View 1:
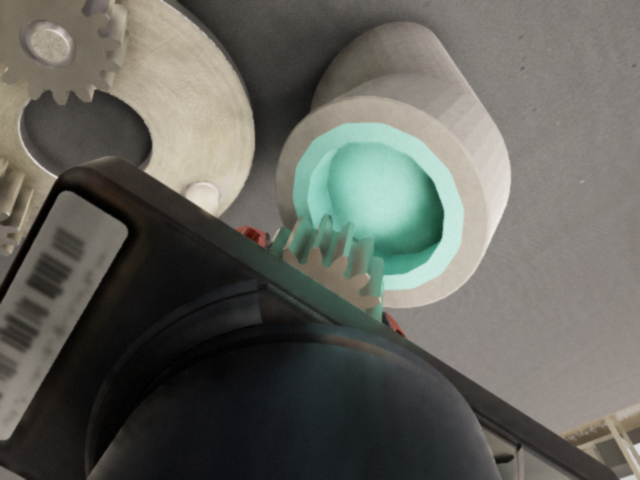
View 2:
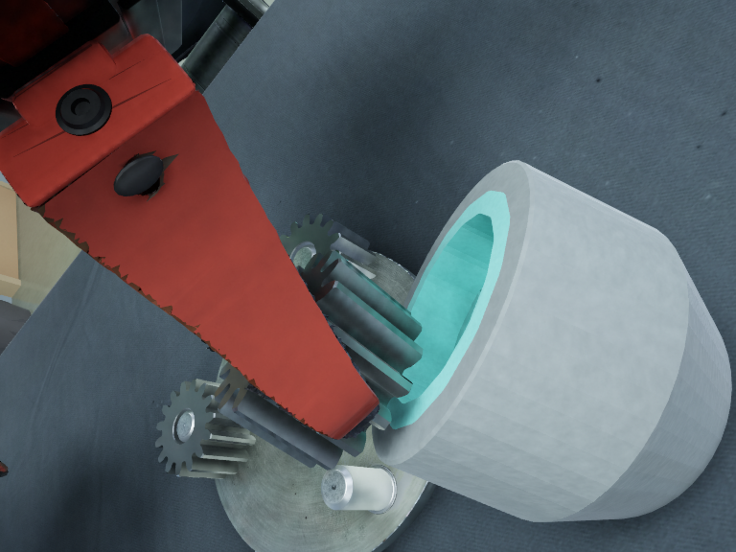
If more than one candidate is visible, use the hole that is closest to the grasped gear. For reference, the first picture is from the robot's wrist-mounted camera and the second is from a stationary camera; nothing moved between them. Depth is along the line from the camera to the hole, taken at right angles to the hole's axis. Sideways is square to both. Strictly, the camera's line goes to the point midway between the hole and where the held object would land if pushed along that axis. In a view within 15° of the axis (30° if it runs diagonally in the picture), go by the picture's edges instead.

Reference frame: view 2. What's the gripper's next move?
Tilt the grasped gear's back end 13° toward the bottom of the picture and 16° further from the camera, pivoting on its leading end. Move the grasped gear 24.7 mm toward the top of the picture and 2.8 mm nearer to the camera. Then guide it straight in.
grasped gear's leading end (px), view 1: (323, 270)
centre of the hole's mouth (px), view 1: (371, 212)
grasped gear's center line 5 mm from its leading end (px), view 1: (321, 277)
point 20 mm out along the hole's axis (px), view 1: (346, 239)
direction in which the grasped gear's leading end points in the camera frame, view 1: [0.14, -0.42, 0.90]
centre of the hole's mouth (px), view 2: (438, 306)
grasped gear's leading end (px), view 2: (358, 385)
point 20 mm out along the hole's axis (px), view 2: (362, 271)
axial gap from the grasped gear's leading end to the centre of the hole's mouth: 9.7 mm
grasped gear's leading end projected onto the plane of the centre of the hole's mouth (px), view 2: (395, 401)
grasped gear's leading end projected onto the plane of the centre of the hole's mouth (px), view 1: (335, 257)
